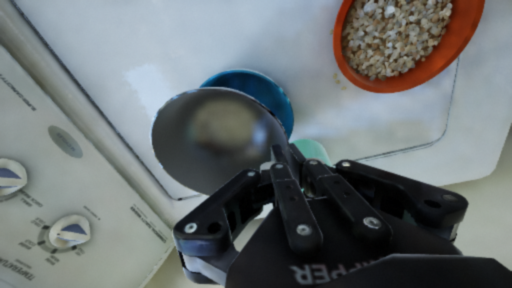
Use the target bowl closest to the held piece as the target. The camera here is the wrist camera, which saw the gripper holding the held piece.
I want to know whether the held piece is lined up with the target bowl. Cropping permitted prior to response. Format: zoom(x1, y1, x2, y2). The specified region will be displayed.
zoom(130, 0, 390, 260)
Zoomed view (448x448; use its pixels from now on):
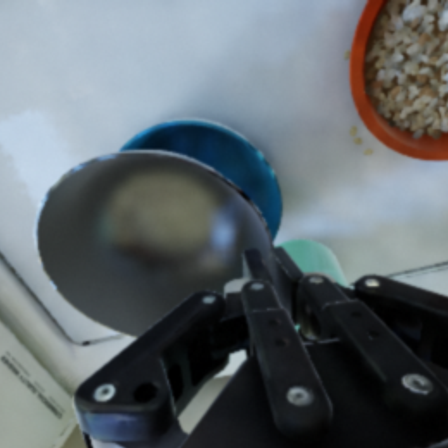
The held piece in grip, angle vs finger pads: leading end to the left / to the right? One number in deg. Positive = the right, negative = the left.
7
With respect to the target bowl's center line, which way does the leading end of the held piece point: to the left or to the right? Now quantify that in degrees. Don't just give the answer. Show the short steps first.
Leading end at [167, 218]
50 mm back along its center line: [153, 266]
If it were straight, that would be at [150, 265]
The difference has a component of 3.1 px to the right
At about 2.02 px/mm, that's 3.1 / 2.02 = 1.5 mm
Its back end leans asin(1.5 / 50) = 2° that way, so its leading end points to the left
=> left, 2°
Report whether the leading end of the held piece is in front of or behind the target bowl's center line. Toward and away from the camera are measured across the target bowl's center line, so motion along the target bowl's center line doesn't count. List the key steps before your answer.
Leading end at [167, 218], target bowl at [193, 211]
Gap along the axis ≈ 4.2 mm
Pushed straight in, it lands at [168, 215]
Its miss has a component of 10.7 px away from the viewer
Scale that way ≈ 1.4 px/mm
Offset = 10.7 / 1.4 = 7.6 mm
=> behind
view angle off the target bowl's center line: 28°
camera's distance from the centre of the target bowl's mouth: 21.9 cm
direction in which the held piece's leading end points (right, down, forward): [0.02, -0.55, 0.83]
